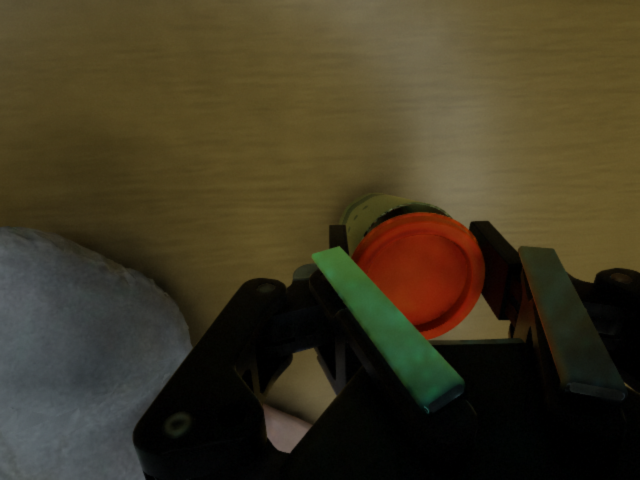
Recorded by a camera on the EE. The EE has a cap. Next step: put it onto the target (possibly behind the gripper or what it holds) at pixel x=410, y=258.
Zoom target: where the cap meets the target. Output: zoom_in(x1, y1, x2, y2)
zoom_in(270, 130, 520, 380)
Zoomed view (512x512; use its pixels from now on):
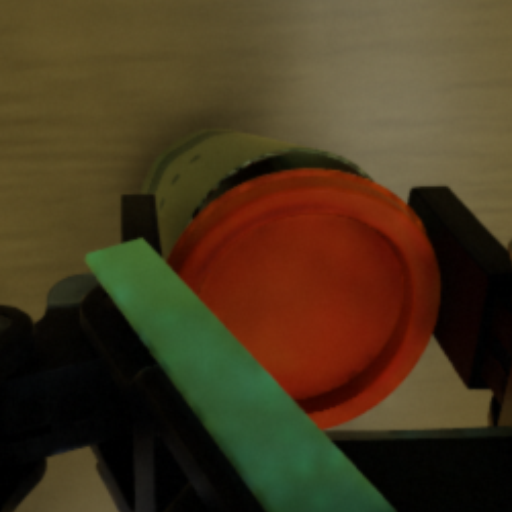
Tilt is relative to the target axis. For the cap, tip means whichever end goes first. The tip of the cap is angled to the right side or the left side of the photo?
It is angled to the right side.
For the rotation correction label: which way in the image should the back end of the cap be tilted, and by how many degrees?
Right, 5.3°
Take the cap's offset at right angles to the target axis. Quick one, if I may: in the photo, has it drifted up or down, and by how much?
Down, 4 mm
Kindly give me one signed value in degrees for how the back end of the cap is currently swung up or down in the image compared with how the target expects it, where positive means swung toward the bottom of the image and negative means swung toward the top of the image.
+7.5°
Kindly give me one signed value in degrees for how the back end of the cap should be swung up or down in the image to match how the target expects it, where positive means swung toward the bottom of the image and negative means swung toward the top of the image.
-7.5°
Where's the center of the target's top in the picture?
(288, 263)
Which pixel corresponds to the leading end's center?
(295, 300)
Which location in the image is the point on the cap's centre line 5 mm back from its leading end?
(301, 313)
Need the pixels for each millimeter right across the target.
4.9
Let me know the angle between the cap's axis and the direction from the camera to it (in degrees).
30.1°
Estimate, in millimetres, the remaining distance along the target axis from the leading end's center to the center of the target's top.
9 mm
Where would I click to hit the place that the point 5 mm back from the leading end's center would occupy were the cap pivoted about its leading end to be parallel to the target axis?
(304, 309)
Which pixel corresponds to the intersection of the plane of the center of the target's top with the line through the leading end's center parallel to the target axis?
(280, 285)
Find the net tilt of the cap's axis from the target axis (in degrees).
9.2°
